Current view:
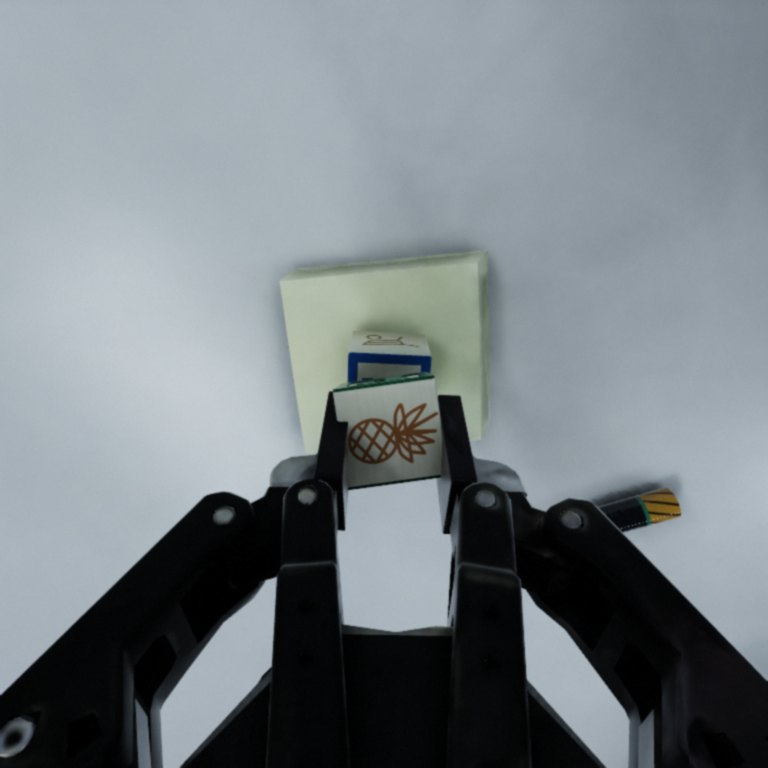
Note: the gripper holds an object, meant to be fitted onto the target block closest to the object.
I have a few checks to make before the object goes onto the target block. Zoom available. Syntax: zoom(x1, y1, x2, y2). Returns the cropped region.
zoom(250, 290, 500, 540)
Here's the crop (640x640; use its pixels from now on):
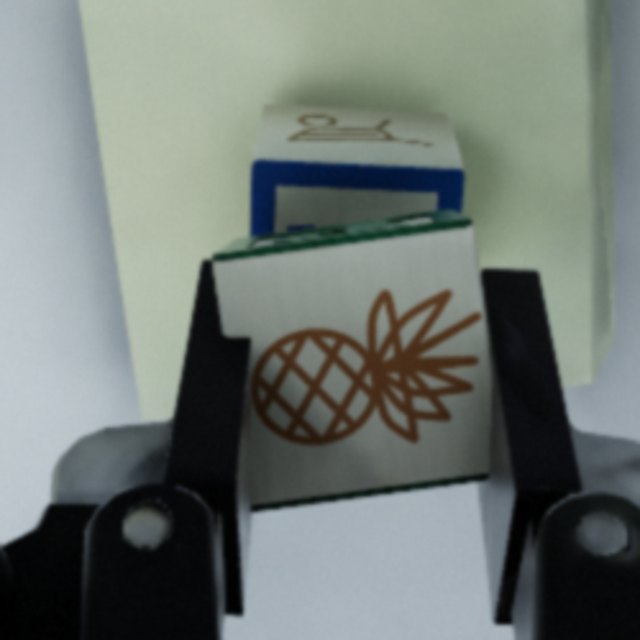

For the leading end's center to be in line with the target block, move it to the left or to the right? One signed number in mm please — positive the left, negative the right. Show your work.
Leading end at [357, 331], target block at [353, 264]
Gap along the axis ≈ 10.1 mm
Pushed straight on, it lands at [356, 300]
Its miss has a component of 2.2 px to the right
Scale that way ≈ 7.05 px/mm
Offset = 2.2 / 7.05 = 0.3 mm
Final answer: +0.3

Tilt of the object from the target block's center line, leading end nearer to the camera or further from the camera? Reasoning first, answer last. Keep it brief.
Leading end at [357, 331]
20 mm back along its center line: [359, 354]
If it were straight, that would be at [360, 404]
The difference has a component of 46.1 px nearer to the camera
At about 7.42 px/mm, that's 46.1 / 7.42 = 6.2 mm
Its tail end leans asin(6.2 / 20) = 18° that way, so its leading end points further from the camera
Final answer: further

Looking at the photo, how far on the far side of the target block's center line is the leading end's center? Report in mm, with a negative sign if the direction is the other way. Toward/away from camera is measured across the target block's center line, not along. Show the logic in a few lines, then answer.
Leading end at [357, 331], target block at [353, 264]
Gap along the axis ≈ 10.1 mm
Pushed straight on, it lands at [356, 300]
Its miss has a component of 36.4 px further from the camera
Scale that way ≈ 6.47 px/mm
Offset = 36.4 / 6.47 = 5.6 mm
Final answer: +5.6

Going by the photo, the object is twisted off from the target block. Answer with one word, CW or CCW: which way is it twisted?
CCW

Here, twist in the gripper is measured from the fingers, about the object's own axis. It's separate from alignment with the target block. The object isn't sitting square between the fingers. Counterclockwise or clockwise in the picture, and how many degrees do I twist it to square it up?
Clockwise, 9°

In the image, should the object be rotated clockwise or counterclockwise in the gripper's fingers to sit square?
clockwise
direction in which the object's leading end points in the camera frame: [0.00, -0.06, 1.00]
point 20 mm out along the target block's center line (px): [355, 325]
